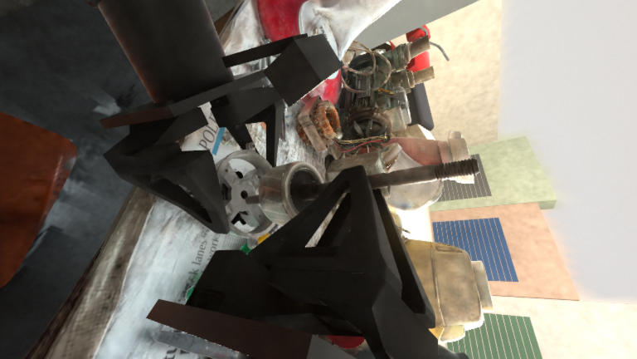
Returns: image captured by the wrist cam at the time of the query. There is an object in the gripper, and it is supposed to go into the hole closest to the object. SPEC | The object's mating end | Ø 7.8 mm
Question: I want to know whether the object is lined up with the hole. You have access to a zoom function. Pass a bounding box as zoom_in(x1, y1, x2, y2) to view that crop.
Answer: zoom_in(210, 160, 310, 260)
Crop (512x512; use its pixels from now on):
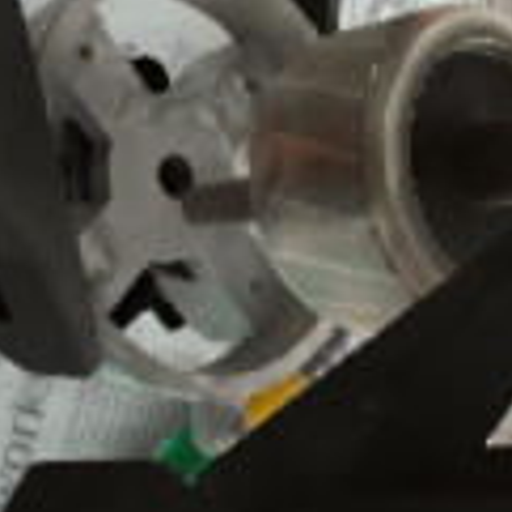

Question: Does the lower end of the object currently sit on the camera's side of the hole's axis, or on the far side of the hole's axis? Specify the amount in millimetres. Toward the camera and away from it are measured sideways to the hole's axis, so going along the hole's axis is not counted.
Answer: 6.6 mm to the camera's side

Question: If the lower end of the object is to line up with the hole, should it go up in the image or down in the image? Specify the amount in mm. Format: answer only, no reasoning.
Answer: 6.0 mm up

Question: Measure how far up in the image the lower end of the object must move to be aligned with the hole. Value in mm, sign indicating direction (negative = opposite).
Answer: +6.0

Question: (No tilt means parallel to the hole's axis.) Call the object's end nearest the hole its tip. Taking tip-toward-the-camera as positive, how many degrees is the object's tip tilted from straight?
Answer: -8 degrees

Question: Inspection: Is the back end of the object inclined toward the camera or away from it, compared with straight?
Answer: The back end is inclined 8° toward the camera.

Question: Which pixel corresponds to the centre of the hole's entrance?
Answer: (175, 176)

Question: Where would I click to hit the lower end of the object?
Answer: (200, 206)

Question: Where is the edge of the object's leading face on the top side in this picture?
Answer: (196, 184)

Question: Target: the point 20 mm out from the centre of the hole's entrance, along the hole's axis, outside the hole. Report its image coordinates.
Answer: (256, 160)

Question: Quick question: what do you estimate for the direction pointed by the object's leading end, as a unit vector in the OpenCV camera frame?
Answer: [-0.78, 0.15, 0.60]

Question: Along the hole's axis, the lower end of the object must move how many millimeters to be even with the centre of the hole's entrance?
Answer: 11.6 mm

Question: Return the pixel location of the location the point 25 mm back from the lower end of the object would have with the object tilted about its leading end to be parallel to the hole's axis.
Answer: (310, 187)

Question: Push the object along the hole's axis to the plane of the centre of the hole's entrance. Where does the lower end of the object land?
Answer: (153, 214)

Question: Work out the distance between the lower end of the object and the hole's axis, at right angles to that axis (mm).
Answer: 8.9
